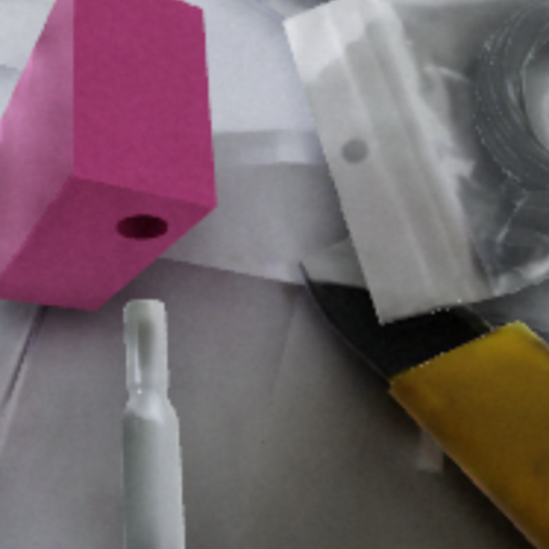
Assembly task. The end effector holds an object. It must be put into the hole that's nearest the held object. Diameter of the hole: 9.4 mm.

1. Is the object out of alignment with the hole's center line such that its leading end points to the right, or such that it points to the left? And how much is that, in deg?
left, 1°
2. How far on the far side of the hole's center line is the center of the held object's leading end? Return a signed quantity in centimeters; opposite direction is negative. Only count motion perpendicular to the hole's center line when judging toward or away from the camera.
-0.9
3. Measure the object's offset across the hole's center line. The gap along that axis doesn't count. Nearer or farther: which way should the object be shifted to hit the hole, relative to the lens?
Farther
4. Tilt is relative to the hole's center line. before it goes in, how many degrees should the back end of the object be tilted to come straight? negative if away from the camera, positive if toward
+4°
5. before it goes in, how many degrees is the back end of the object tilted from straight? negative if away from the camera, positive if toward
-4°
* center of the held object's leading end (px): [144, 303]
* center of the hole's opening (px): [141, 227]
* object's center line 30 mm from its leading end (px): [152, 502]
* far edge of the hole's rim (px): [142, 239]
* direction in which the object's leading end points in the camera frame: [-0.05, -0.97, 0.25]
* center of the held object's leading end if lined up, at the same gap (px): [144, 323]
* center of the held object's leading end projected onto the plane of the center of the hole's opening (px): [141, 201]
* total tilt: 4°
